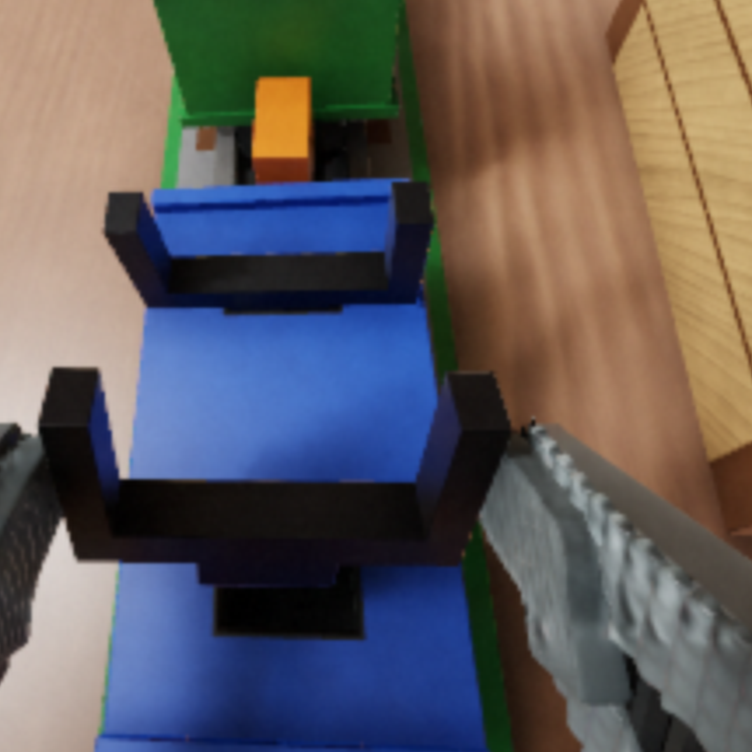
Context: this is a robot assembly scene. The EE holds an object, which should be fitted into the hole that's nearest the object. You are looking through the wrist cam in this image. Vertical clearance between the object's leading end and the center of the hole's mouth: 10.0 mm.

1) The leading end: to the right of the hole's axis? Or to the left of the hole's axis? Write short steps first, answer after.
Leading end at (265, 563), hole at (287, 592)
Gap along the axis ≈ 10.0 mm
Pushed straight in, it lands at (270, 568)
Its miss has a component of 15.9 px left
Scale that way ≈ 6.16 px/mm
Offset = 15.9 / 6.16 = 2.6 mm
=> Left

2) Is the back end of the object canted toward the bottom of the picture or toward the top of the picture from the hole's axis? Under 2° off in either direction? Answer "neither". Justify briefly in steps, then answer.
Leading end at (265, 563)
30 mm back along its center line: (270, 457)
If it were straight, that would be at (242, 541)
The difference has a component of 86.1 px toward the top of the picture
At about 9.09 px/mm, that's 86.1 / 9.09 = 9.5 mm
Its back end leans asin(9.5 / 30) = 18° that way, so its leading end points toward the bottom of the picture
=> Up

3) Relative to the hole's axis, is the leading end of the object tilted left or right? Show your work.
Leading end at (265, 563)
30 mm back along its center line: (270, 457)
If it were straight, that would be at (242, 541)
The difference has a component of 27.7 px right
At about 8.09 px/mm, that's 27.7 / 8.09 = 3.4 mm
Its back end leans asin(3.4 / 30) = 7° that way, so its leading end points left
=> Left

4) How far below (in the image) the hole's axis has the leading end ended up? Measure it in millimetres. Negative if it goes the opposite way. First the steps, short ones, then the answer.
Leading end at (265, 563), hole at (287, 592)
Gap along the axis ≈ 10.0 mm
Pushed straight in, it lands at (270, 568)
Its miss has a component of 24.1 px toward the top of the picture
Scale that way ≈ 7.33 px/mm
Offset = 24.1 / 7.33 = 3.3 mm
=> -3.3
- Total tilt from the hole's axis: 20°
